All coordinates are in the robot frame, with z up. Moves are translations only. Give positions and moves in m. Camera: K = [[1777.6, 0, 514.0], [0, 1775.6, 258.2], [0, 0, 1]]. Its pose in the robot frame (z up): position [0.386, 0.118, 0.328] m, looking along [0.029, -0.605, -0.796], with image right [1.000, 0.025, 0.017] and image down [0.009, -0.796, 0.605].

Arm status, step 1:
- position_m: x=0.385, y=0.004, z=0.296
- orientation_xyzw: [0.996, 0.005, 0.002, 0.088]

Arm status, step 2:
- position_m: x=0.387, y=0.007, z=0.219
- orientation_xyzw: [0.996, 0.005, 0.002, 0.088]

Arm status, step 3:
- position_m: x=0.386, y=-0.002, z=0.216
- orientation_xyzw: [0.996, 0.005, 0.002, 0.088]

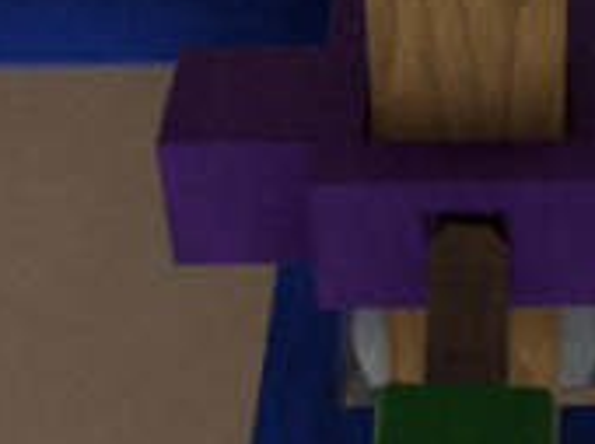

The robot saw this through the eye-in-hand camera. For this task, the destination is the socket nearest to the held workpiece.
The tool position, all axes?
x=0.386, y=-0.002, z=0.216
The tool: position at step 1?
x=0.385, y=0.004, z=0.296
